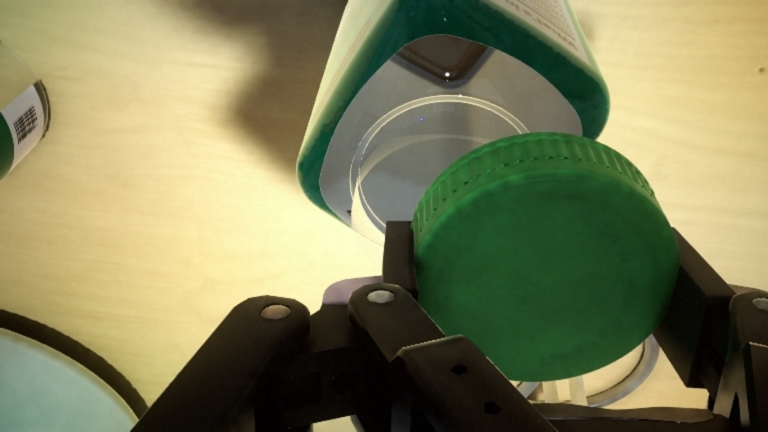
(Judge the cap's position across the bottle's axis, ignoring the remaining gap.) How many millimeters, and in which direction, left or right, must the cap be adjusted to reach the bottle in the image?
21 mm, left
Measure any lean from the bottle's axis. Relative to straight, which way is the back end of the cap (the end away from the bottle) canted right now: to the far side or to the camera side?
Camera side
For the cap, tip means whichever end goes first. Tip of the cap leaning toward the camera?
No
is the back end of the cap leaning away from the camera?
no
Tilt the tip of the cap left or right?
Right
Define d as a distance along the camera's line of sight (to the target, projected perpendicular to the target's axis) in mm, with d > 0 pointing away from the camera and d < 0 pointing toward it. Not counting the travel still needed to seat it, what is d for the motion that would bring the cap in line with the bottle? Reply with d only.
4
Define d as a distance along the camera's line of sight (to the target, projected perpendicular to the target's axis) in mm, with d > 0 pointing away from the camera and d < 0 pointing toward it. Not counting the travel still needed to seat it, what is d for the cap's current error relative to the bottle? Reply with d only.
-4
